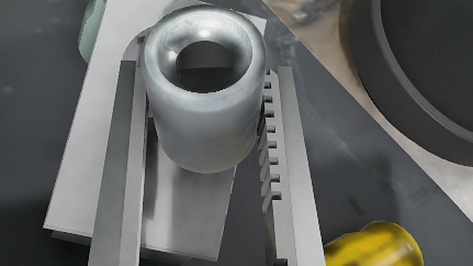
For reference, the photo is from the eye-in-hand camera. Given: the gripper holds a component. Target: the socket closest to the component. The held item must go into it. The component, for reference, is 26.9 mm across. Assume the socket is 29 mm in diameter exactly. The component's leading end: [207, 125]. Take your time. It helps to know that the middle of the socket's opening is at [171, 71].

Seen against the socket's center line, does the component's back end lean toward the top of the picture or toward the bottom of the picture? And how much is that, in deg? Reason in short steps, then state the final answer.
Leading end at [207, 125]
30 mm back along its center line: [204, 63]
If it were straight, that would be at [228, 108]
The difference has a component of 46.0 px toward the top of the picture
At about 4.56 px/mm, that's 46.0 / 4.56 = 10.1 mm
Its back end leans asin(10.1 / 30) = 20° that way, so its leading end points toward the bottom of the picture
Final answer: 20 degrees up

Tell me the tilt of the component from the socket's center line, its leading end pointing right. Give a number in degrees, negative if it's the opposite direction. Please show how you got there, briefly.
Leading end at [207, 125]
30 mm back along its center line: [204, 63]
If it were straight, that would be at [228, 108]
The difference has a component of 22.5 px left
At about 4.59 px/mm, that's 22.5 / 4.59 = 4.9 mm
Its back end leans asin(4.9 / 30) = 9° that way, so its leading end points right
Final answer: 9

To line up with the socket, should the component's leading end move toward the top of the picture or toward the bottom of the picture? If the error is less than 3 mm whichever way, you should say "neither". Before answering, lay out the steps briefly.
Leading end at [207, 125], socket at [171, 71]
Gap along the axis ≈ 9.7 mm
Pushed straight in, it lands at [202, 130]
Its miss has a component of 57.2 px toward the bottom of the picture
Scale that way ≈ 3.45 px/mm
Offset = 57.2 / 3.45 = 16.6 mm
Final answer: Up

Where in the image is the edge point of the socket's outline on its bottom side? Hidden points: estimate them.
[170, 122]

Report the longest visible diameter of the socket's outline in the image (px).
102

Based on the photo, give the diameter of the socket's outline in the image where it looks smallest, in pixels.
98

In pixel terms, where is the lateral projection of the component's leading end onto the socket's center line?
[174, 63]
